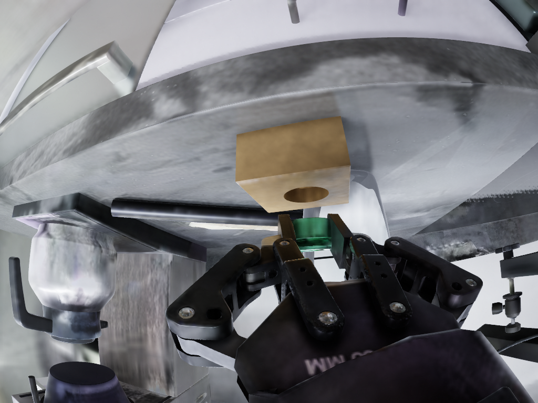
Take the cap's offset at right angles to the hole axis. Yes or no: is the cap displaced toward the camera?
Yes
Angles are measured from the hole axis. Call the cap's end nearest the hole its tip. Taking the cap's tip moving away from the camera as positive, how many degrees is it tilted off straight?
-4°
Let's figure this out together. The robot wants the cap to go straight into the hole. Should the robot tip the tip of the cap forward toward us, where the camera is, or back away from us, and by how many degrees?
Back away from us, 4 degrees.
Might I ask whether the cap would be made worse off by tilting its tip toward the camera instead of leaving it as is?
Yes
